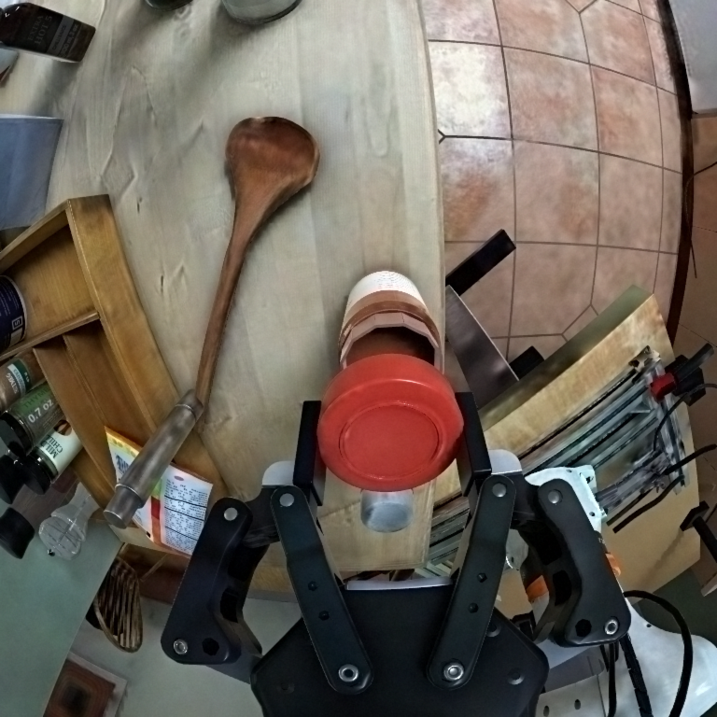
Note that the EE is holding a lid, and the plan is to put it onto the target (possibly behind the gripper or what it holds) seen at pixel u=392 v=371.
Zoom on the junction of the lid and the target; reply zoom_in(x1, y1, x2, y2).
zoom_in(260, 260, 470, 470)
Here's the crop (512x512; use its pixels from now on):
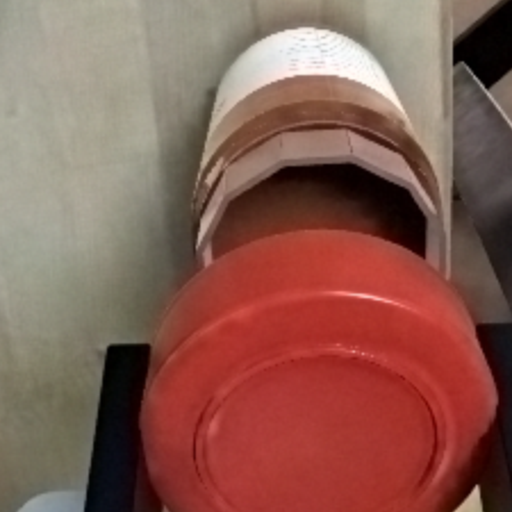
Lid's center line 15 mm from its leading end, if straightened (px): (317, 434)
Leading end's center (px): (314, 378)
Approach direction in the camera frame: [0.03, -0.45, 0.89]
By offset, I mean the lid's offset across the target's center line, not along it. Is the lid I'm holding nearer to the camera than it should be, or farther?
It's farther than it should be.
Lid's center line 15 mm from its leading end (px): (319, 435)
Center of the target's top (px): (323, 273)
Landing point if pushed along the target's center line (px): (308, 294)
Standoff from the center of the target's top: 28 mm
